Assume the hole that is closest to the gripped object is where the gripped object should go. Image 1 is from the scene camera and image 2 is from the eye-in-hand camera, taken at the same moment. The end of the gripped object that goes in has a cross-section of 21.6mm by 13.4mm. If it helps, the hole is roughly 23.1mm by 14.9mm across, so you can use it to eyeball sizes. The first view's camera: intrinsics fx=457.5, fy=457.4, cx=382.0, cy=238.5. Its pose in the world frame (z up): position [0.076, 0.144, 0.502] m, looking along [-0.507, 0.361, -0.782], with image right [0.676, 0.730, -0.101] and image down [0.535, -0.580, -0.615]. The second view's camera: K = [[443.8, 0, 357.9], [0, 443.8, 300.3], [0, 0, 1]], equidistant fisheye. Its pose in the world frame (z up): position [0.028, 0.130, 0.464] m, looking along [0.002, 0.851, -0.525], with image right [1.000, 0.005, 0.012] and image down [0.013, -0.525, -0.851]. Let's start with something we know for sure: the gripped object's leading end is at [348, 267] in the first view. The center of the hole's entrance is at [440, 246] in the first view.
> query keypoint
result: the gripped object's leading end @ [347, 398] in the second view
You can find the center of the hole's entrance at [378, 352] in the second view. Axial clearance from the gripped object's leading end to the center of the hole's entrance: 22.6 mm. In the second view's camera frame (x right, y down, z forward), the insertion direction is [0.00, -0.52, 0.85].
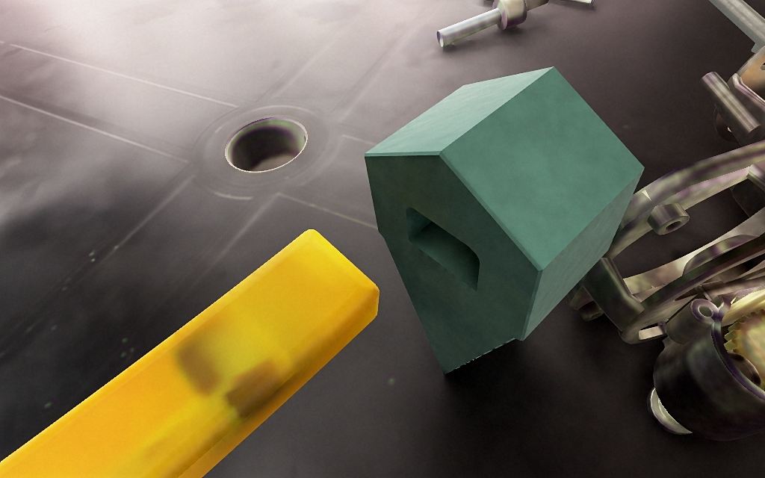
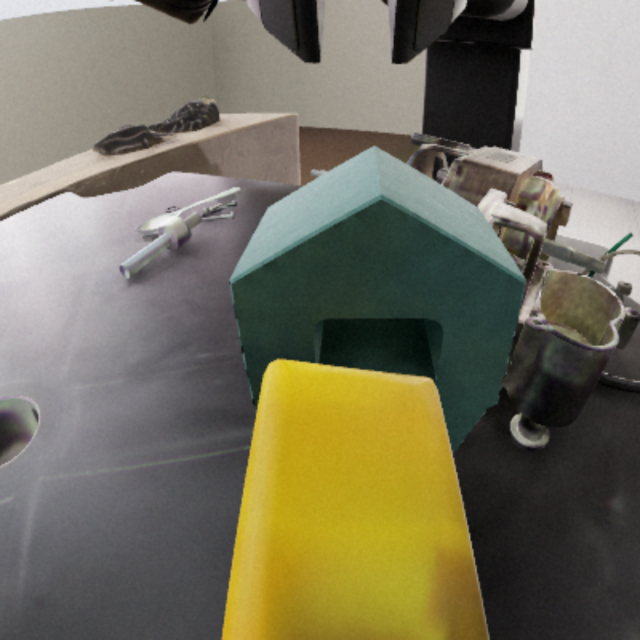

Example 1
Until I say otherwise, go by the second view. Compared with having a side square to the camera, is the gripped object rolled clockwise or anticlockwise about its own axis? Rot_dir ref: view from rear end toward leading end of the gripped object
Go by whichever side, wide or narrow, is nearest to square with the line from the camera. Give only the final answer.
clockwise
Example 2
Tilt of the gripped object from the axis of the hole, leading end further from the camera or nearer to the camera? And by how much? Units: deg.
further, 0.8°
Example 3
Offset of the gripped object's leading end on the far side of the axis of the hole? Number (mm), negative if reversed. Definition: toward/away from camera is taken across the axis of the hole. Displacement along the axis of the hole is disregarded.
-10.4
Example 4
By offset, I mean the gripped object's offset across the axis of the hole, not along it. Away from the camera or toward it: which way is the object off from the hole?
toward
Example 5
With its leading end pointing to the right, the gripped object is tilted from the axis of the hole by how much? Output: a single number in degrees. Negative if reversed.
-0.1
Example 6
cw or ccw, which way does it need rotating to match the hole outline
ccw
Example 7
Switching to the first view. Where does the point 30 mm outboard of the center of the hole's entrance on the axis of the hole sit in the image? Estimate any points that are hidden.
[345, 329]
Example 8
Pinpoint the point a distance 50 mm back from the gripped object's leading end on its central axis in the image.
[122, 445]
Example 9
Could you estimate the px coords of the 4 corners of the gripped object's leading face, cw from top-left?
[315, 220], [383, 287], [381, 313], [320, 251]
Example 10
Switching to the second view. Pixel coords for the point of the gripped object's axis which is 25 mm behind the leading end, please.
[341, 587]
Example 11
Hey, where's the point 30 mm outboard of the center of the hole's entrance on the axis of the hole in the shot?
[384, 493]
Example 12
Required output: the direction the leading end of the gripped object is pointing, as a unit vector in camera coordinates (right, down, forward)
[0.00, -0.51, 0.86]
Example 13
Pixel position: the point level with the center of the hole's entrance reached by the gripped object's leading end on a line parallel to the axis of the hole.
[350, 303]
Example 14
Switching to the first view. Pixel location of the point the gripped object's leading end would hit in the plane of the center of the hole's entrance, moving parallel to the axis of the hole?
[424, 207]
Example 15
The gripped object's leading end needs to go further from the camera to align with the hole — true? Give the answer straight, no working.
yes
